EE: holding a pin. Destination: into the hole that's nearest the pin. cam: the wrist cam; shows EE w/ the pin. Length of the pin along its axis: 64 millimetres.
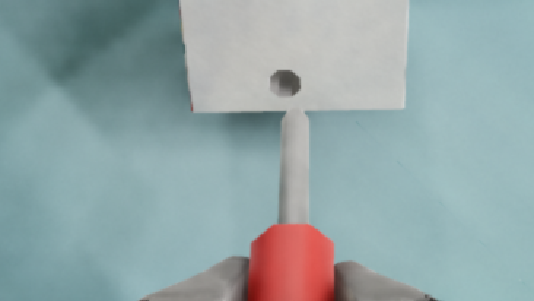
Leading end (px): (295, 111)
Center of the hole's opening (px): (284, 83)
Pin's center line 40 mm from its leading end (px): (292, 261)
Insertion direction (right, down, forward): [-0.05, -0.70, 0.72]
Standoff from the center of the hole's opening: 22 mm
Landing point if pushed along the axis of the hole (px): (295, 49)
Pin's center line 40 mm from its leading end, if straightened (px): (295, 253)
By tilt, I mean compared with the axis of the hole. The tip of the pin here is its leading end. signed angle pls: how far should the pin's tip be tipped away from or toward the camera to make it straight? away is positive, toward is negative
+3°
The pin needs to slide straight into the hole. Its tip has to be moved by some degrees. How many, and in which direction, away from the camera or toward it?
3 degrees, away from the camera.
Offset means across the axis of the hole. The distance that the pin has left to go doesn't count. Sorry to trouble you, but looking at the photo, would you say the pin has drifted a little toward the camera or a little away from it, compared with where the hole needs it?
toward
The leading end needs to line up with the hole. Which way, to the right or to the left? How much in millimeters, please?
Left, 2 mm
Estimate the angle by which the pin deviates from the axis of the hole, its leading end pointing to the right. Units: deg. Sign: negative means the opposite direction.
1
